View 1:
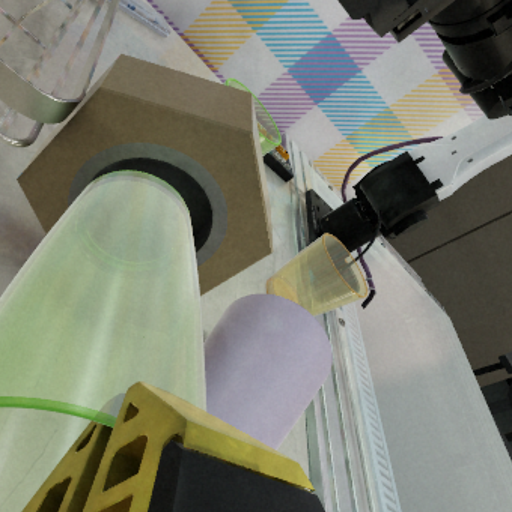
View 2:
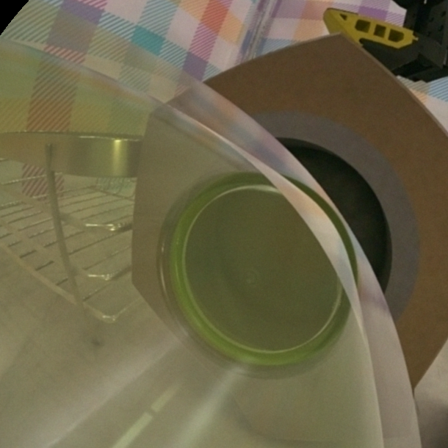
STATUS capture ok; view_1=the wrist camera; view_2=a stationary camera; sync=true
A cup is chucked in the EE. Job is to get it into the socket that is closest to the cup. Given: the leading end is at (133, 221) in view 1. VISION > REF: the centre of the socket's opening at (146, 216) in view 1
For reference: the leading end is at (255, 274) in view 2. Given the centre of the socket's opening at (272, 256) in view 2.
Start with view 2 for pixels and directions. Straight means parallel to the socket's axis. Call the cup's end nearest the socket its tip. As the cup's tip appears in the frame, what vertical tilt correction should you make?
Tip tilted up

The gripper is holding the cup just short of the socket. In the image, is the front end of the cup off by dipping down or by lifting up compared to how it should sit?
down
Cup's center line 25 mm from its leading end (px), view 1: (125, 250)
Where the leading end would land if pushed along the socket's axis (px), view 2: (257, 272)
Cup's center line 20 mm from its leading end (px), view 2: (220, 298)

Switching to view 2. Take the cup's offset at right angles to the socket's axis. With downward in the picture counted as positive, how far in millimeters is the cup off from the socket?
+5.1 mm
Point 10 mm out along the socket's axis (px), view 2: (258, 267)
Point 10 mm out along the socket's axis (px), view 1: (143, 228)

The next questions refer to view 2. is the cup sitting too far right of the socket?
no

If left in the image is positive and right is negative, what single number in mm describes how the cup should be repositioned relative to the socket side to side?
-4.9 mm
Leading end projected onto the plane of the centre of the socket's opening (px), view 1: (134, 219)

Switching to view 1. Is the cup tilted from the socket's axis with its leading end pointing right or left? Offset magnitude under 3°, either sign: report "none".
none

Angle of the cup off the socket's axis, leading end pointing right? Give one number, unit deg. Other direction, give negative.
-0.9
